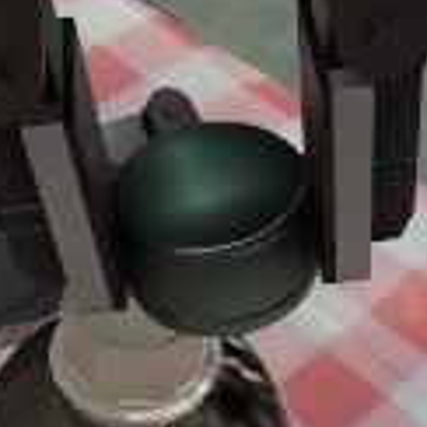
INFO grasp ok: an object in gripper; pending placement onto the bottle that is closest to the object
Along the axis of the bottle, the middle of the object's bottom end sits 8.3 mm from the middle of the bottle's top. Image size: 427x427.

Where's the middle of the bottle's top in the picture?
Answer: (138, 293)
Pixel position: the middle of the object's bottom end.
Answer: (222, 265)
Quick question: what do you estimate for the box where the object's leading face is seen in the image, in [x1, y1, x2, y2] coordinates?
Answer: [127, 198, 319, 339]
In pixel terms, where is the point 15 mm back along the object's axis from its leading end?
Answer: (212, 193)
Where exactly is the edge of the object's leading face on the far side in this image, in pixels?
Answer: (225, 198)
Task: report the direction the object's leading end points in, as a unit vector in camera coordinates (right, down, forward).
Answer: [0.04, 0.65, 0.76]
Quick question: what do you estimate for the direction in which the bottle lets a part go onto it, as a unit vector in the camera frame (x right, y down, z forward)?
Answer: [-0.13, 0.62, 0.77]
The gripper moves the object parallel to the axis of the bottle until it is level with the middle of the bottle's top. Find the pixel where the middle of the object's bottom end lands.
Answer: (219, 299)
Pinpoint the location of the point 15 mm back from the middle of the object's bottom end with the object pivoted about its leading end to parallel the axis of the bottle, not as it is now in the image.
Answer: (229, 196)
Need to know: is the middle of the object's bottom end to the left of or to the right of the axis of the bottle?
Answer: Right
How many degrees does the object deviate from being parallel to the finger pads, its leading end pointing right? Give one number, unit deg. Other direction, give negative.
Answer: 0.1
